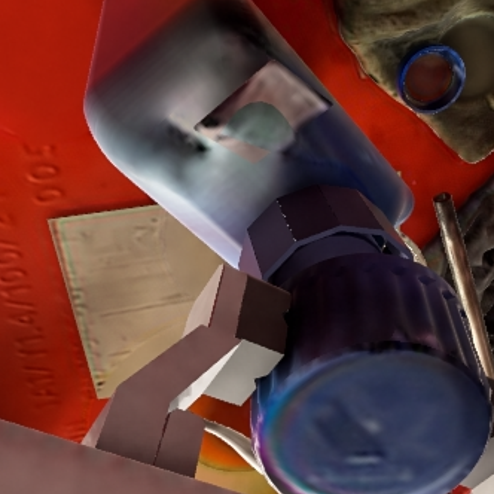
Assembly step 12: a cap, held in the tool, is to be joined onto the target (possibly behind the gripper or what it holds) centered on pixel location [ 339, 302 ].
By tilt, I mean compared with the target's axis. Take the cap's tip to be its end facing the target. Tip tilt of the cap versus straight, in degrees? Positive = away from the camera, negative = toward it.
+4°

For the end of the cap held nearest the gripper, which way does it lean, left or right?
left

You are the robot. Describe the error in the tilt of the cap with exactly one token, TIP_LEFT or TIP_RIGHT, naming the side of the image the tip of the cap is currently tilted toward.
TIP_RIGHT
